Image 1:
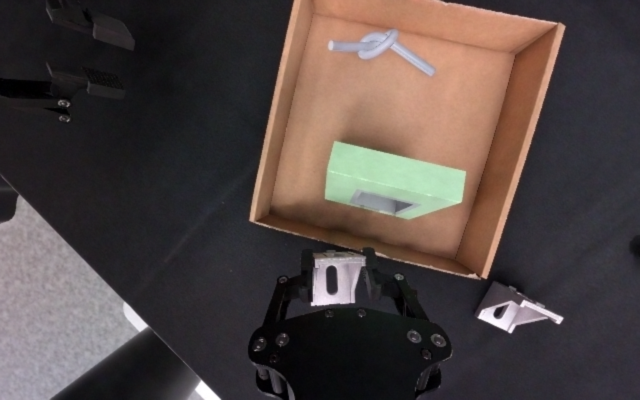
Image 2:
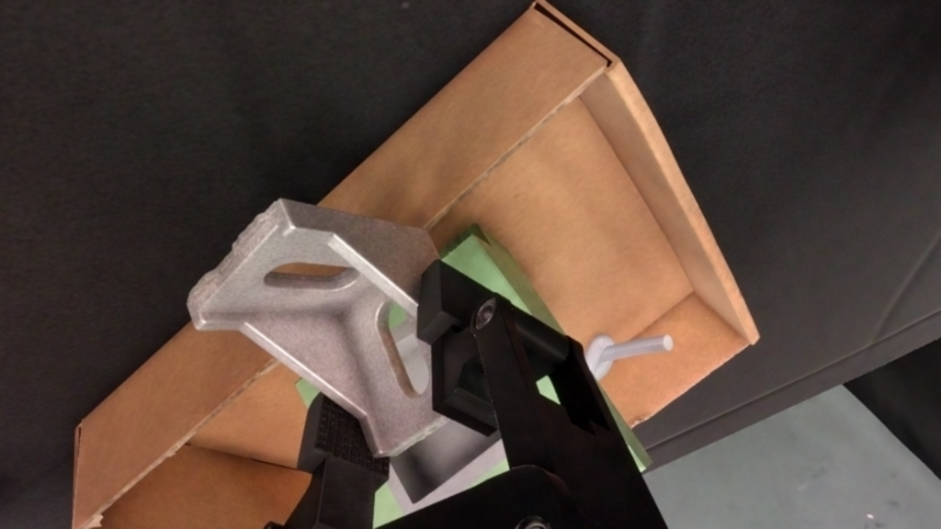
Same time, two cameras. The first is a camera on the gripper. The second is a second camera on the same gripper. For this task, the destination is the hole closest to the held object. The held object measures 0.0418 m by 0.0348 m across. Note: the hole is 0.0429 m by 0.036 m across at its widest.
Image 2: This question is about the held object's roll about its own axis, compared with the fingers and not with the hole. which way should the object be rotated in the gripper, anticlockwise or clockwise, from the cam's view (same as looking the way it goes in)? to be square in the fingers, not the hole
anticlockwise
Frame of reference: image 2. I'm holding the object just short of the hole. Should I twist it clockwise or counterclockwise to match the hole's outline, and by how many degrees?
Counterclockwise, 8.5 degrees.
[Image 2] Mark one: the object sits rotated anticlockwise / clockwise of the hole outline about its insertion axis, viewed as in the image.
clockwise
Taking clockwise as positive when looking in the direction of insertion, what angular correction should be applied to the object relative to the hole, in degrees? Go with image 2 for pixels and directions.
-8.5°
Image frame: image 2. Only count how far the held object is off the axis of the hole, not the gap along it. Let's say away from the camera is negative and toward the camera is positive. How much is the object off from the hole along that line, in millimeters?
+18.2 mm
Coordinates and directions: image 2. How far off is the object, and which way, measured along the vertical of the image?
17.7 mm toward the top
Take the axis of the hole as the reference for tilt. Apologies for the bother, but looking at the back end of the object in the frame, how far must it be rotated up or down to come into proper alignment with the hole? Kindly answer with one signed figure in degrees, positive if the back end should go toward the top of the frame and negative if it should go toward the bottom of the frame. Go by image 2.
+7.1°
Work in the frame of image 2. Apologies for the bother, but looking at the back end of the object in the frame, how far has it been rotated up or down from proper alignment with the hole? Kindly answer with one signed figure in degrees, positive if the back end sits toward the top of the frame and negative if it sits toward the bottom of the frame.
-7.1°
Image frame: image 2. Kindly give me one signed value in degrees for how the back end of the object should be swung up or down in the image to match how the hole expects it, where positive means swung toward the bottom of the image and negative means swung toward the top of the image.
-7.1°
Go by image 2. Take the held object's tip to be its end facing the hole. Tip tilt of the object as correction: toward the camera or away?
As correction, the tip should be tilted 14.6° away from the camera.
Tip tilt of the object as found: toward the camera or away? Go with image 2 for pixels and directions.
As found, the tip is tilted 14.6° toward the camera.
